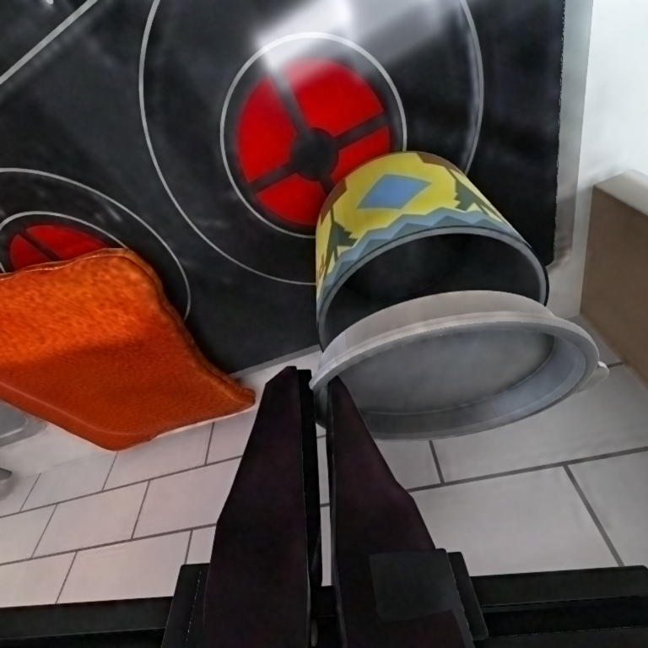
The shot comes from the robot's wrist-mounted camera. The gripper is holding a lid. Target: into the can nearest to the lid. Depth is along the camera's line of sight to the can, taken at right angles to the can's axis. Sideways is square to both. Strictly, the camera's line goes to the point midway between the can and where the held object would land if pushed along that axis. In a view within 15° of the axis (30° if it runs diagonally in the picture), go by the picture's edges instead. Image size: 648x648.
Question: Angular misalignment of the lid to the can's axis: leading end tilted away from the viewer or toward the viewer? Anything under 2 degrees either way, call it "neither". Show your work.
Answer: If it were straight, the lid would be seen about 55° from end-on
It's seen about 63° from end-on
Its rear end leans 63 - 55 = 8° away from the viewer, so its leading end points toward the viewer
Final answer: toward
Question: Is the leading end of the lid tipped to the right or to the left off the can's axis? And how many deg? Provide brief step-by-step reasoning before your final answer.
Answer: Leading end at [429, 365]
10 mm back along its center line: [439, 402]
If it were straight, that would be at [440, 399]
The difference has a component of 2.1 px to the left
At about 4.36 px/mm, that's 2.1 / 4.36 = 0.5 mm
Its rear end leans asin(0.5 / 10) = 3° that way, so its leading end points to the right
Final answer: right, 3 degrees
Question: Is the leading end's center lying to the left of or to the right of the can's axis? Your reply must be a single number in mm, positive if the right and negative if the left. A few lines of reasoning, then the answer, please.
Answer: Leading end at [429, 365], can at [427, 328]
Gap along the axis ≈ 12.7 mm
Pushed straight in, it lands at [418, 330]
Its miss has a component of 9.6 px to the left
Scale that way ≈ 3.64 px/mm
Offset = 9.6 / 3.64 = 2.6 mm
Final answer: -2.6
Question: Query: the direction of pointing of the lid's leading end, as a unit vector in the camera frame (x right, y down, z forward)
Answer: [-0.04, -0.80, 0.59]
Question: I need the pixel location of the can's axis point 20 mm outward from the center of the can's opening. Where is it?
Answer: [448, 386]
